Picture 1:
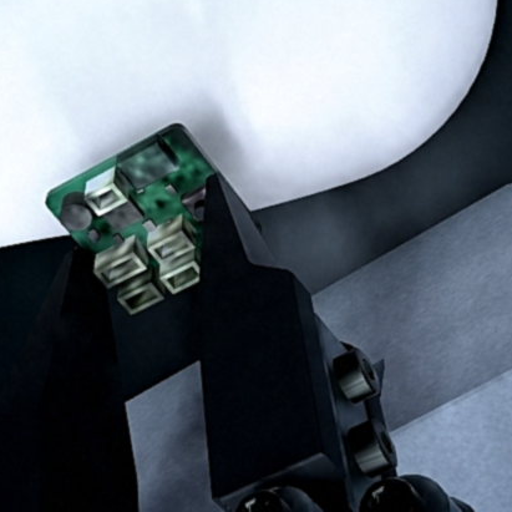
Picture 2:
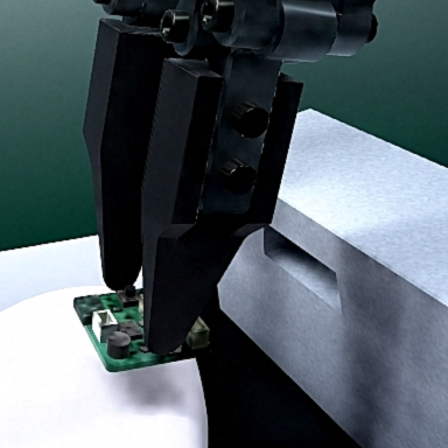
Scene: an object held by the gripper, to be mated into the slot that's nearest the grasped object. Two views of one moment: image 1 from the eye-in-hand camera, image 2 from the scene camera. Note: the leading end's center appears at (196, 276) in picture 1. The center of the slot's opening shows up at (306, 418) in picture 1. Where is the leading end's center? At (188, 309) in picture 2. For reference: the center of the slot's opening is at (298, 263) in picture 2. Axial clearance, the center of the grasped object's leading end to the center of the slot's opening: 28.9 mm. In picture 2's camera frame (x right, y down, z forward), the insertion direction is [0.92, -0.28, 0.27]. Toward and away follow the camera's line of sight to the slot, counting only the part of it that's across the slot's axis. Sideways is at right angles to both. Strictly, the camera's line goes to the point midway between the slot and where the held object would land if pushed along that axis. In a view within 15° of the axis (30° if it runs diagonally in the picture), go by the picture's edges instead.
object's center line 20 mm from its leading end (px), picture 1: (120, 183)
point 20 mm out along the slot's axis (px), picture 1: (232, 321)
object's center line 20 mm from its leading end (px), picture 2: (102, 322)
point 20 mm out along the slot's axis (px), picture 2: (223, 293)
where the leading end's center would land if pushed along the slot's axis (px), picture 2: (299, 265)
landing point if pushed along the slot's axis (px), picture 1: (305, 418)
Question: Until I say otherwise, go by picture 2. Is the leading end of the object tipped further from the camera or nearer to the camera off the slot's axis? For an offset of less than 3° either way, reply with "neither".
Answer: further
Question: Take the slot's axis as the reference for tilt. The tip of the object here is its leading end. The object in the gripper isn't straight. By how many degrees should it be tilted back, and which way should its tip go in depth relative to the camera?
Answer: 6°, tip toward the camera
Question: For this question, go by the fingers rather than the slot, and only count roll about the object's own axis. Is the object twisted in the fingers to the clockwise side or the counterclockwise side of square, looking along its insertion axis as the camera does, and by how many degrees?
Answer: the clockwise side, 2 degrees
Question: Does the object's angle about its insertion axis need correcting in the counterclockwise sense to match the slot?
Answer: Yes.
